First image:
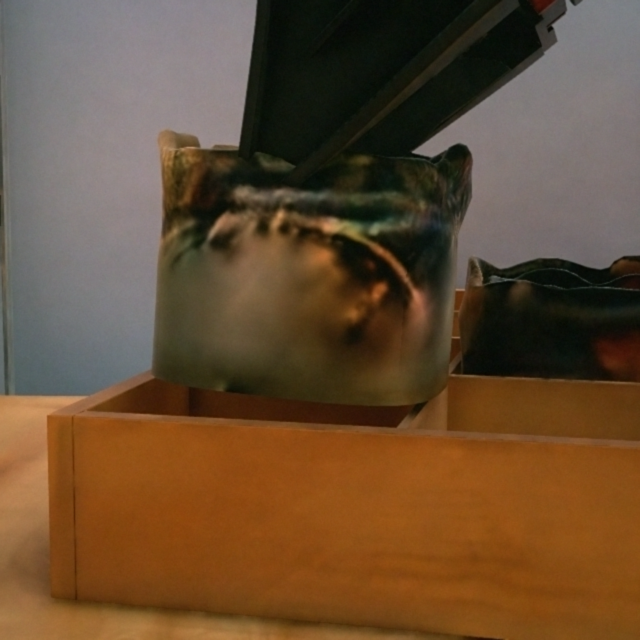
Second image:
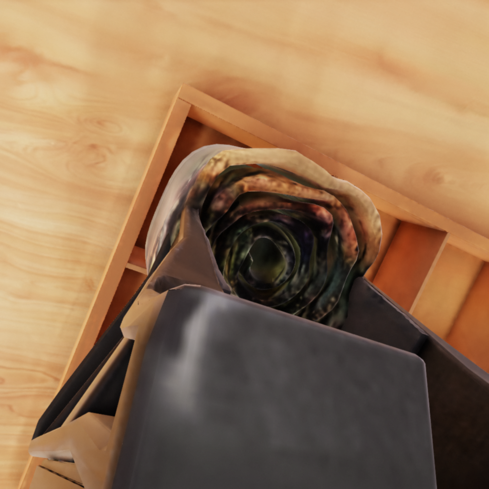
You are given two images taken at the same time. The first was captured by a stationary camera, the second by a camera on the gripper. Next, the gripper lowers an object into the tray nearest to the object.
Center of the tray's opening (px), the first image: (276, 392)
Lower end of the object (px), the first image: (304, 377)
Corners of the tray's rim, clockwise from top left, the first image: (82, 413), (187, 363), (440, 375), (394, 430)
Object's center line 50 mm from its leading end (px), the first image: (316, 199)
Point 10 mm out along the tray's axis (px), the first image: (276, 357)
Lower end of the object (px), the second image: (233, 233)
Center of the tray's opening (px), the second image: (235, 217)
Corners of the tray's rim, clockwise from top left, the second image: (191, 103), (334, 175), (272, 313), (126, 262)
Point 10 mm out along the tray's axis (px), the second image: (239, 220)
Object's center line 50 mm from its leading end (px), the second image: (263, 265)
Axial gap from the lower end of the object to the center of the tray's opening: 4 mm
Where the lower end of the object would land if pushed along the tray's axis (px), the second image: (231, 232)
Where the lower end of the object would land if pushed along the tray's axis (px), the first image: (304, 392)
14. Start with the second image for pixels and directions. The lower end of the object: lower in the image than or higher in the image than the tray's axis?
Lower
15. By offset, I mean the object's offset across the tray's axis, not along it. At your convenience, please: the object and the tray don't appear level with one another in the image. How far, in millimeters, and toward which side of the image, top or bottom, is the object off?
Toward the bottom, 8 mm
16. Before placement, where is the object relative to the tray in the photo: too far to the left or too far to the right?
It's too far to the left.
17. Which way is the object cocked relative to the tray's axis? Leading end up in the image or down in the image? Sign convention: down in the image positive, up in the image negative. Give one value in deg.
-4
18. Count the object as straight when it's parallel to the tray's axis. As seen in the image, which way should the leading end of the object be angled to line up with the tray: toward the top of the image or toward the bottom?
bottom
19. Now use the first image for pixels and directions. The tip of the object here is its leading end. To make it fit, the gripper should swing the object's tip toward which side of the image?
Right
